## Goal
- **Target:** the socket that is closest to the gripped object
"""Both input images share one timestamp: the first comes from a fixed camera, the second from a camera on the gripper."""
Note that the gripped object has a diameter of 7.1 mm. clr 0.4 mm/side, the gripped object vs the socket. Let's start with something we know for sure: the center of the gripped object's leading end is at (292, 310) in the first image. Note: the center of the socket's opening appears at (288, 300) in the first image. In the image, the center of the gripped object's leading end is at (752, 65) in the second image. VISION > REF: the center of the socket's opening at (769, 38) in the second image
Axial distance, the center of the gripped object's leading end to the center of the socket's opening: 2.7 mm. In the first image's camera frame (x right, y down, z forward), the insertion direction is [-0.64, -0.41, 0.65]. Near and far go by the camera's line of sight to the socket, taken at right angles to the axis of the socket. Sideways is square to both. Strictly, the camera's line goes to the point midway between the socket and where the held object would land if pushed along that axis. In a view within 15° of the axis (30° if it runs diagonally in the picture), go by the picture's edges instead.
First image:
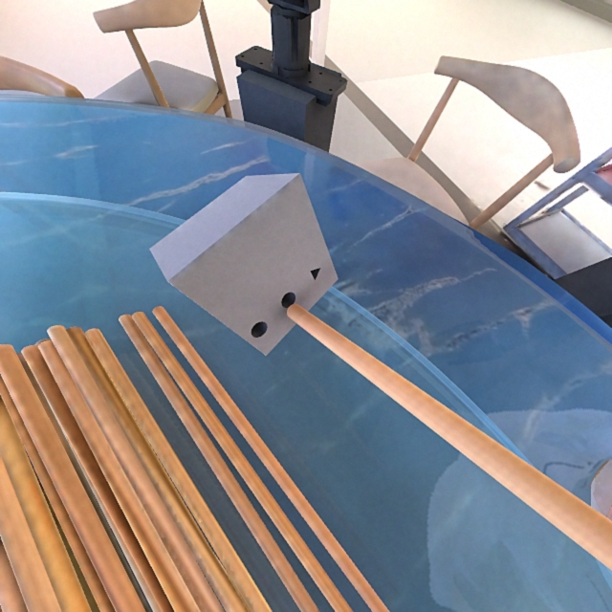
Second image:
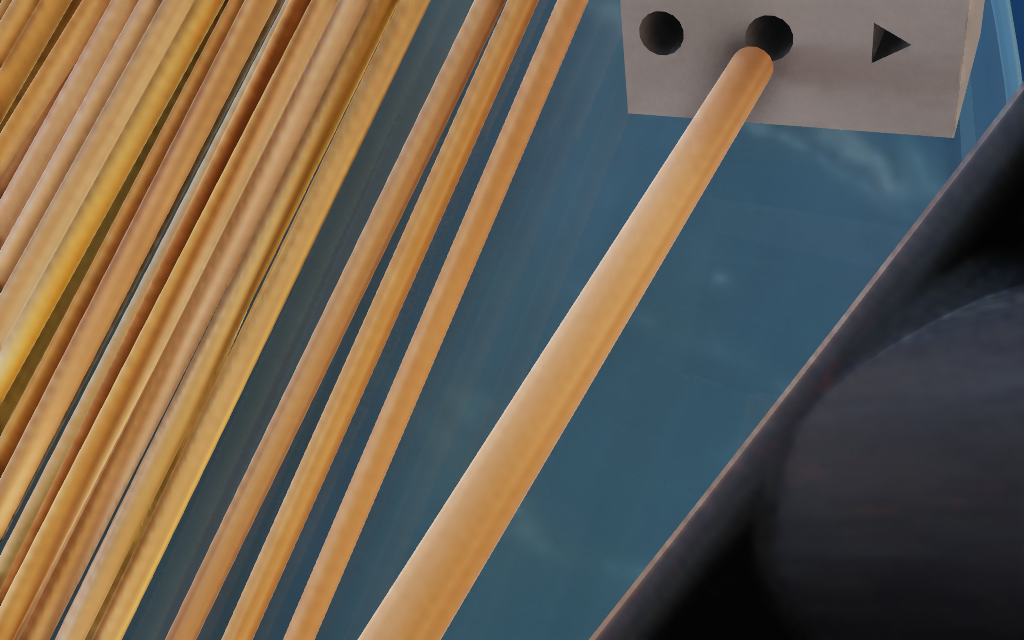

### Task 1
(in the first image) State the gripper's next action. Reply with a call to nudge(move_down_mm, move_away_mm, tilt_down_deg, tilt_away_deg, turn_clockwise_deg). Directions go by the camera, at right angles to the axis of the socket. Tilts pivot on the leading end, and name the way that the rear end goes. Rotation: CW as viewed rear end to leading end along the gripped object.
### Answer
nudge(-2.8, -3.1, -1, 0, 0)
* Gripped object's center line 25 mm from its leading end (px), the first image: (331, 338)
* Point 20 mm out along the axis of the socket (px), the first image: (318, 319)
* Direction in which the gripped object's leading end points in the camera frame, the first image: [-0.64, -0.42, 0.64]
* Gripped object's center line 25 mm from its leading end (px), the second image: (710, 134)
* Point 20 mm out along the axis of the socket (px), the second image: (738, 90)
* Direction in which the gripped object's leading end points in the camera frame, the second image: [0.41, -0.58, 0.70]
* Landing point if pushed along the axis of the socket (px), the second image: (756, 58)
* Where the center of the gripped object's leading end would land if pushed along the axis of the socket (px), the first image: (289, 307)
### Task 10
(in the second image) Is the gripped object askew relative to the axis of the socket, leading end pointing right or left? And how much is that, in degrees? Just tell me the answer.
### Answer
0°
